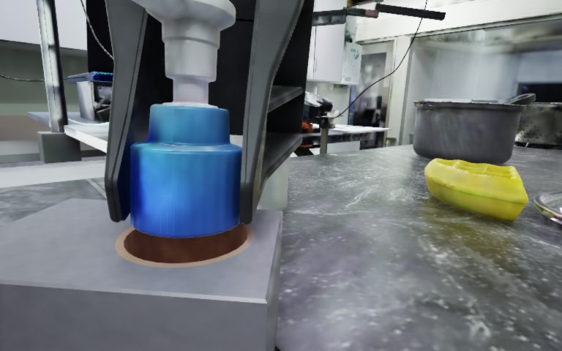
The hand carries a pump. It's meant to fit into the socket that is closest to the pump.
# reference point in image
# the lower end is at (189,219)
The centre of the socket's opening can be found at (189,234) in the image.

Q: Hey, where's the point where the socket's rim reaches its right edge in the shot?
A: (247,230)
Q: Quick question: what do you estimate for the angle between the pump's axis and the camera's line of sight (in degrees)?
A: 72°
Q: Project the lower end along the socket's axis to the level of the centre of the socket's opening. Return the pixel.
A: (189,235)
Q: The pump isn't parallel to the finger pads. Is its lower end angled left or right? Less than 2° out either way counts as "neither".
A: neither
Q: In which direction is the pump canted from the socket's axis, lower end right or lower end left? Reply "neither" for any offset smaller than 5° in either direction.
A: neither
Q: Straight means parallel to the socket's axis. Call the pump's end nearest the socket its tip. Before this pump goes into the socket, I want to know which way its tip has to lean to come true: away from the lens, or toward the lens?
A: Away from the lens
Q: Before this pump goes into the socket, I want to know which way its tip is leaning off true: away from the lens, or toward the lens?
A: Toward the lens
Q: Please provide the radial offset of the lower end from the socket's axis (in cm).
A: 0.03 cm
